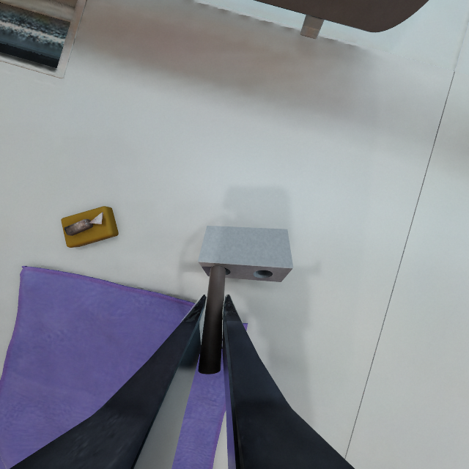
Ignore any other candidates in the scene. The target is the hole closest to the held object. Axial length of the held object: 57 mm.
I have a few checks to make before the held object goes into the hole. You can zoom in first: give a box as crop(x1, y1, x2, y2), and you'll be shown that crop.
crop(140, 230, 300, 390)
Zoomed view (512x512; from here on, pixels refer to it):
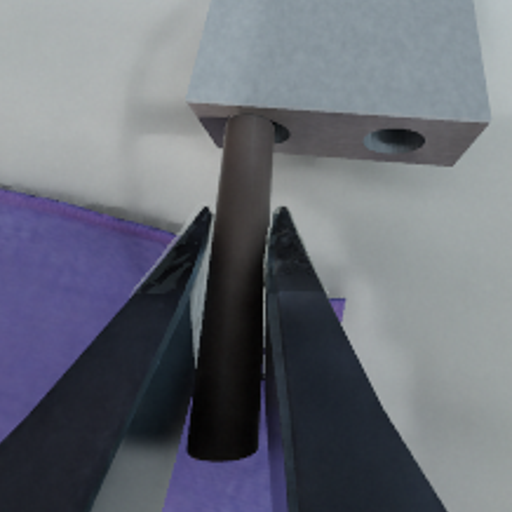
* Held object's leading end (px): [250, 125]
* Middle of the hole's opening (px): [261, 132]
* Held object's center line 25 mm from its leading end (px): [241, 238]
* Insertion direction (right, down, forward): [0.09, -0.82, 0.56]
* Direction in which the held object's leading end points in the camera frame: [0.01, -0.81, 0.59]
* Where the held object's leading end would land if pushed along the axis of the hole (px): [250, 122]

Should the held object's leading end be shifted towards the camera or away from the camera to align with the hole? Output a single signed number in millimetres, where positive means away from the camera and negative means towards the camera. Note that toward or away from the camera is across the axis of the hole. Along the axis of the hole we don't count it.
5.9

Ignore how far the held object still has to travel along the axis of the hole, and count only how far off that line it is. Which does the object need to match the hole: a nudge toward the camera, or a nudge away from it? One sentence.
It needs a nudge away from the camera.
